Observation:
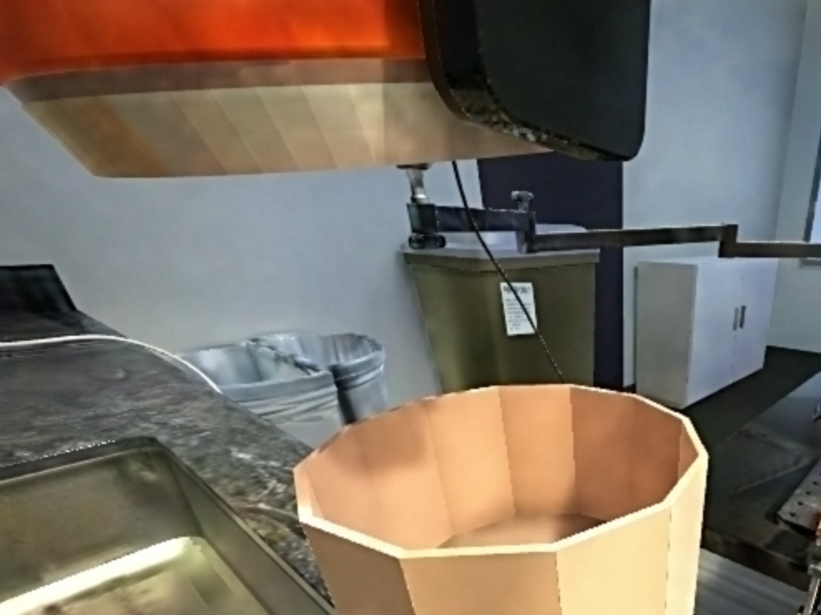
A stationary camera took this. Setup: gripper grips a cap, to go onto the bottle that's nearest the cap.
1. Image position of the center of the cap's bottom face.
(394, 150)

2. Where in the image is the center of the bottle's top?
(517, 439)

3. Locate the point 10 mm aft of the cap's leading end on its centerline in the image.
(367, 58)

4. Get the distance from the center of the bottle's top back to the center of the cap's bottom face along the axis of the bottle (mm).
41.6 mm

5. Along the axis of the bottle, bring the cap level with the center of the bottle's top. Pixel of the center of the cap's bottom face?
(447, 418)

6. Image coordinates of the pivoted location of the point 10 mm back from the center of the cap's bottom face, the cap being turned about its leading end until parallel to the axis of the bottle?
(377, 60)

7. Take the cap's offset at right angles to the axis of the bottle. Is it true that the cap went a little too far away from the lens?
Yes

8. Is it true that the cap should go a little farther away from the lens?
No

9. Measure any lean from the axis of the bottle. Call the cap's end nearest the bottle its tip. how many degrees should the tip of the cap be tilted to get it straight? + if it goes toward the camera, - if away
+8°

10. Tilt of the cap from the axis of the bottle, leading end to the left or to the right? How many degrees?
Right, 6°

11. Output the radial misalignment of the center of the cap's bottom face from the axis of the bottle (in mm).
18.0 mm

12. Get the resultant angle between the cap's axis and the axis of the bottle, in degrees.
10°
